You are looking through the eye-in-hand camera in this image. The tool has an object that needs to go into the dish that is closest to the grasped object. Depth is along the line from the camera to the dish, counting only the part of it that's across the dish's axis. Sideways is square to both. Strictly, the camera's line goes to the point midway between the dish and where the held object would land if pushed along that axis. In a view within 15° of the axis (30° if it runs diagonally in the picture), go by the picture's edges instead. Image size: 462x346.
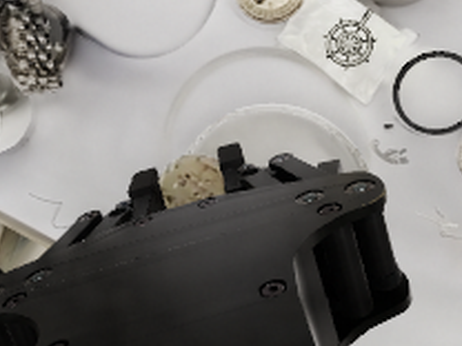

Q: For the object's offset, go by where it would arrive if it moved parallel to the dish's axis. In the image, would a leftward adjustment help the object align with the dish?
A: No
